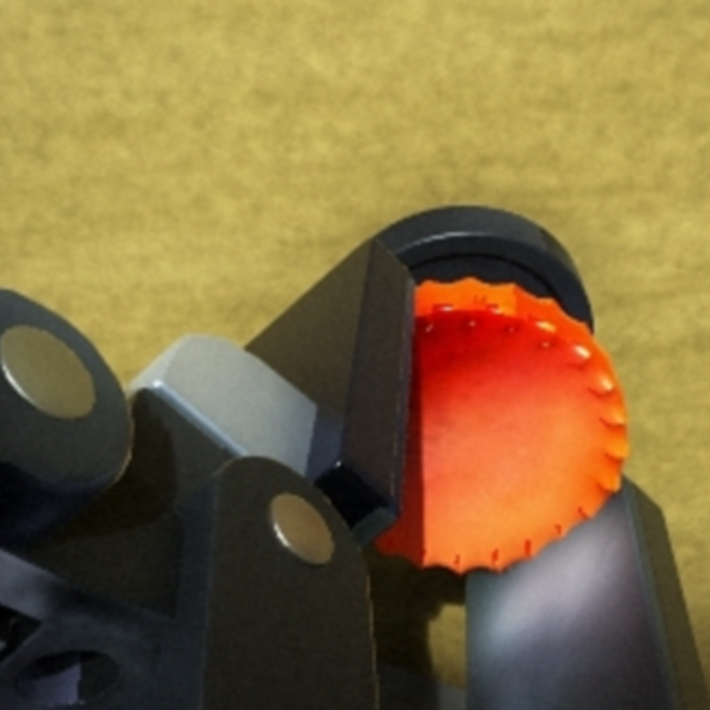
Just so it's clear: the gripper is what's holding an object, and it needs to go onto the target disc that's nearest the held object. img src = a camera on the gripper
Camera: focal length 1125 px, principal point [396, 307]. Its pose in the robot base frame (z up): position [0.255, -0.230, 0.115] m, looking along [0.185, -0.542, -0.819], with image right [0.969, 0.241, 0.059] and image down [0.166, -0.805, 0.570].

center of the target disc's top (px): [462, 346]
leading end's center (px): [465, 414]
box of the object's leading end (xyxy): [310, 274, 622, 536]
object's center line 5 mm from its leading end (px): [464, 441]
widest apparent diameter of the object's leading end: 312 px
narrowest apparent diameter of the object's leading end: 261 px
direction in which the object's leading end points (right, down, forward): [0.06, -0.47, 0.88]
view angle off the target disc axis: 37°
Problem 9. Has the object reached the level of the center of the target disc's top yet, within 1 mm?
no
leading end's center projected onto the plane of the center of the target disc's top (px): [446, 304]
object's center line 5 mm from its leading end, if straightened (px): [470, 446]
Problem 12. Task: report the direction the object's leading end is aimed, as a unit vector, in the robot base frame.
[0.15, -0.09, -0.99]
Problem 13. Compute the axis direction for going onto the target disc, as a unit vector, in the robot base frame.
[0.00, 0.00, -1.00]
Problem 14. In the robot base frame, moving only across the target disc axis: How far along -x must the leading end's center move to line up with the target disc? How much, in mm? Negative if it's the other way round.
-3.5
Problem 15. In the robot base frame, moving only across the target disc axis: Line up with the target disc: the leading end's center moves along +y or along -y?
-y
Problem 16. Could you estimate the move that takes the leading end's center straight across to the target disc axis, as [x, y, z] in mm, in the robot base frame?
[3.5, -5.6, 0.0]
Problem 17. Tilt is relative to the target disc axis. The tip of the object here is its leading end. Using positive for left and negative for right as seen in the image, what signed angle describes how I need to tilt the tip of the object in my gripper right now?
6°
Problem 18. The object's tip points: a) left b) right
b
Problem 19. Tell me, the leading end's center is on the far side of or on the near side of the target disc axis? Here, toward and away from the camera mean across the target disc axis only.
near side
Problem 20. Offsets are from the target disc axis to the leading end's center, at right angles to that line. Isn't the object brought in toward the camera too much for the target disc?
Yes
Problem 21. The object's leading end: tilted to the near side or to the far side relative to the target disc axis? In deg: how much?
far side, 8°
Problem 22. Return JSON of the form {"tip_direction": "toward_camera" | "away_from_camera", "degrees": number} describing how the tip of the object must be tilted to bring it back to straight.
{"tip_direction": "toward_camera", "degrees": 8}
